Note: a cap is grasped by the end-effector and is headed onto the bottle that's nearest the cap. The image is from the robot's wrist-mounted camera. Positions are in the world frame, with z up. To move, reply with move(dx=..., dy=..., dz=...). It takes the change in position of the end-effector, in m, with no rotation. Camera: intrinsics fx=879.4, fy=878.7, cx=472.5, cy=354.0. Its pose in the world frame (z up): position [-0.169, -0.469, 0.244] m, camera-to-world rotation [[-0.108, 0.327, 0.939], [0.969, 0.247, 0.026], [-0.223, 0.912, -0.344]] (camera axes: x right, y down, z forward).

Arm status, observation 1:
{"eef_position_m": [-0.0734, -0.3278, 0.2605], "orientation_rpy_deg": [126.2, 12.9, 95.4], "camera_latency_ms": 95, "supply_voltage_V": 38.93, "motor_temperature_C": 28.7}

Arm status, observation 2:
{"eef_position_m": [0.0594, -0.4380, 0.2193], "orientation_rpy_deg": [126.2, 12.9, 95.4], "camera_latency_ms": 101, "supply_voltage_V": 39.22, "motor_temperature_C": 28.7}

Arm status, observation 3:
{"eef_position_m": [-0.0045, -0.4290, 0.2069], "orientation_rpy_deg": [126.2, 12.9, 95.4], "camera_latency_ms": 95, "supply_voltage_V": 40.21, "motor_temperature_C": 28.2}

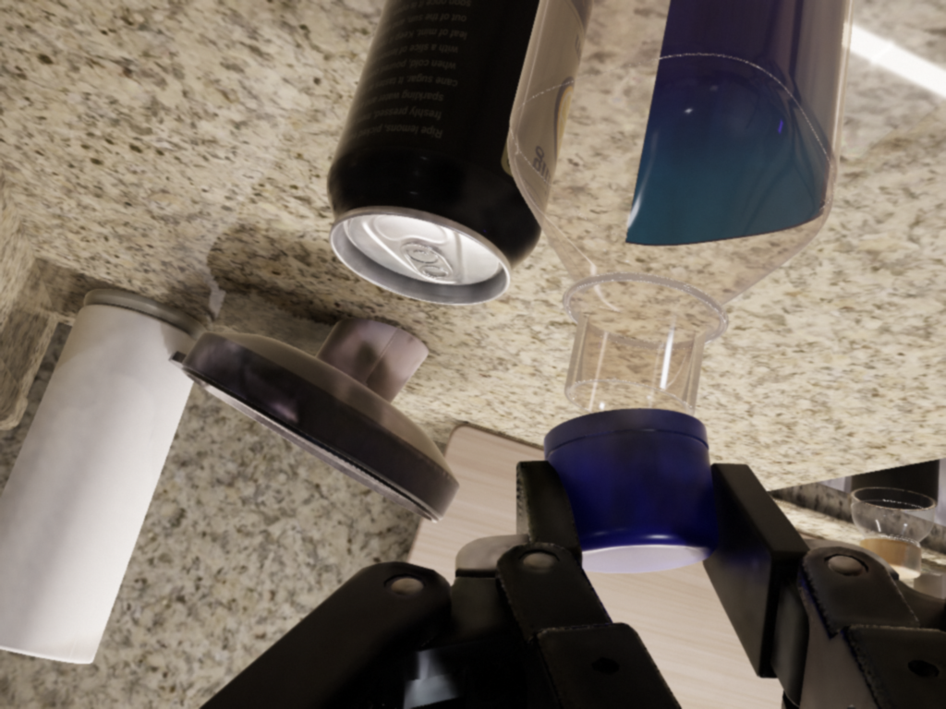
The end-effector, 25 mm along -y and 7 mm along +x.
move(dx=0.0070, dy=-0.0250, dz=0.0000)
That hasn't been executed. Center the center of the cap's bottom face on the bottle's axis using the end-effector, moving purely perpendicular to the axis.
move(dx=0.0002, dy=-0.0002, dz=0.0000)
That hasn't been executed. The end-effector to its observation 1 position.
move(dx=-0.0689, dy=0.1012, dz=0.0536)
